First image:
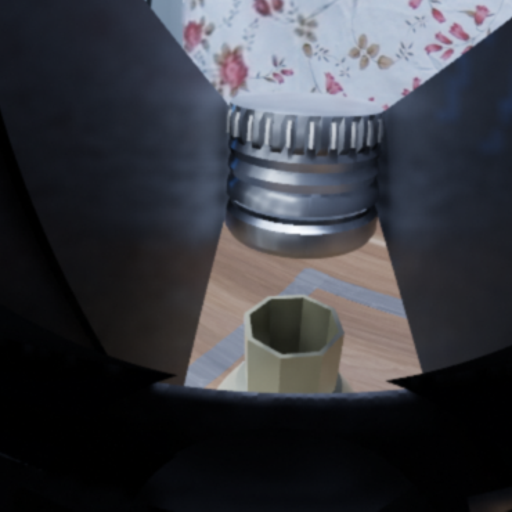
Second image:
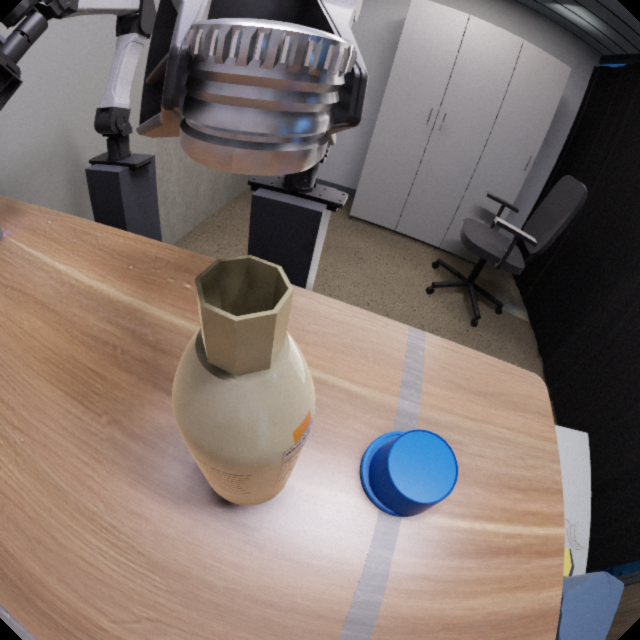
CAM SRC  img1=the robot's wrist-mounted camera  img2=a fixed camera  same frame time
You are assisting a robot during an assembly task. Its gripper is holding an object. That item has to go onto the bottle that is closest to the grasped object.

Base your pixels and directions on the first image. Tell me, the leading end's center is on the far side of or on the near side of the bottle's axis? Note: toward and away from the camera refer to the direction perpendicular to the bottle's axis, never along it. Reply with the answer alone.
Near side
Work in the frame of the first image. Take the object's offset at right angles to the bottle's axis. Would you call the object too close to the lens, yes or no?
Yes
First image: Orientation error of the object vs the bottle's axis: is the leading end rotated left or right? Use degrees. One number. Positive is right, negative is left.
1
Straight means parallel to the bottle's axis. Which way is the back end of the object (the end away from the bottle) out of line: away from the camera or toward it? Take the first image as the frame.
Away from the camera
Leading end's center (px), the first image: x=300, y=227
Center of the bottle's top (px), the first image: x=293, y=324
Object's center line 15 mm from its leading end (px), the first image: x=303, y=163
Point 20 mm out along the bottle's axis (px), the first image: x=297, y=267
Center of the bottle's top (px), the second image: x=243, y=283
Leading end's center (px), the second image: x=252, y=145
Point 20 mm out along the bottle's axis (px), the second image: x=247, y=219
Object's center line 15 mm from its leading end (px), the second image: x=262, y=84
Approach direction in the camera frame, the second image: [-0.20, 0.68, 0.71]
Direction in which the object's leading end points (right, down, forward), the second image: [-0.24, 0.59, 0.77]
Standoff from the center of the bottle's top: 36.1 mm
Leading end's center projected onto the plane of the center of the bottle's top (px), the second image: x=242, y=267
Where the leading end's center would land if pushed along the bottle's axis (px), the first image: x=292, y=341
